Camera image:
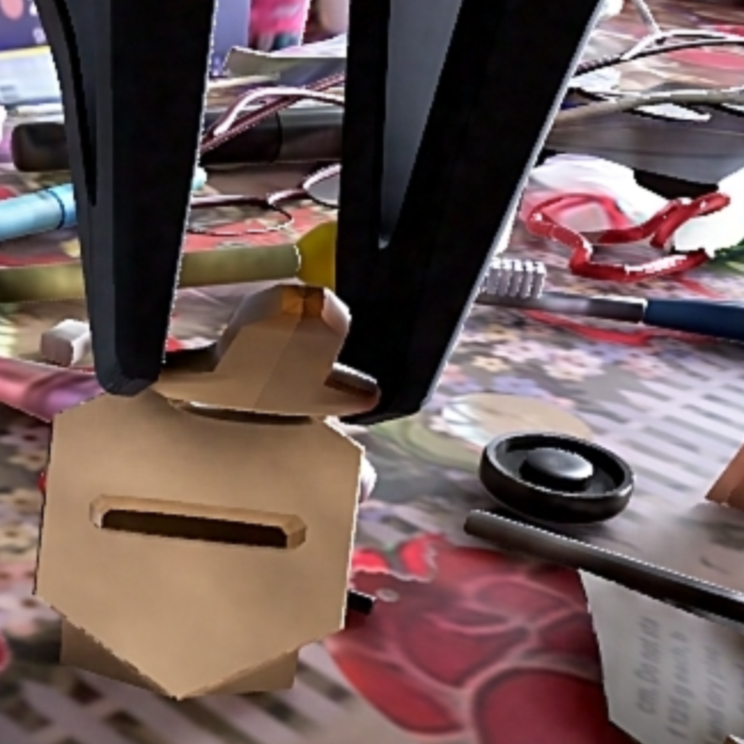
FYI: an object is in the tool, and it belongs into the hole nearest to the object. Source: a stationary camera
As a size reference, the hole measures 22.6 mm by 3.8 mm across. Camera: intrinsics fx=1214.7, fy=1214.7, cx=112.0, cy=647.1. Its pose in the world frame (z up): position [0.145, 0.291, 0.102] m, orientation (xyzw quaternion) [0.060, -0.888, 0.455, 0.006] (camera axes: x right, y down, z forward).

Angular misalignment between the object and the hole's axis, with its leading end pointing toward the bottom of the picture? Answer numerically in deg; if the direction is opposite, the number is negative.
-1.3
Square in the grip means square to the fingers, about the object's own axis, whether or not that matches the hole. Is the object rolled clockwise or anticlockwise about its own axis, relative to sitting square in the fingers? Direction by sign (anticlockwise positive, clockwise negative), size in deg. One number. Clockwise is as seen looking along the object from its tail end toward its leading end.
-0.9
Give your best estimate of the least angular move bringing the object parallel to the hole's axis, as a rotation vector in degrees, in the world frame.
[1, 0, 0]
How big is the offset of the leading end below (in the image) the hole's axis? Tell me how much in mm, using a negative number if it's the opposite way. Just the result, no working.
-10.8
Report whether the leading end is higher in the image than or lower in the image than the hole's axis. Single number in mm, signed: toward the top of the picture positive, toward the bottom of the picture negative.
10.8
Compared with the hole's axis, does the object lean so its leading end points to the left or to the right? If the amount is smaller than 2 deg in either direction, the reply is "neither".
neither
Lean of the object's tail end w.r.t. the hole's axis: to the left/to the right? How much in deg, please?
0.3 deg right
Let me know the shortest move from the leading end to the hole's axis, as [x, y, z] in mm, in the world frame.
[3.4, 6.1, -9.4]
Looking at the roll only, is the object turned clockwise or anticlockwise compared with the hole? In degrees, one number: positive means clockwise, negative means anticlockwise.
0.5
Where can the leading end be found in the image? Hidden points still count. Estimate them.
(243, 416)
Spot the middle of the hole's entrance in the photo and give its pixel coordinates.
(197, 521)
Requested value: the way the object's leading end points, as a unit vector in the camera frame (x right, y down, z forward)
[0.04, -0.07, 1.00]
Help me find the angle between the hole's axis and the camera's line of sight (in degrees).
3.5
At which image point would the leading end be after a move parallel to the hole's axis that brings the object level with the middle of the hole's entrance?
(242, 417)
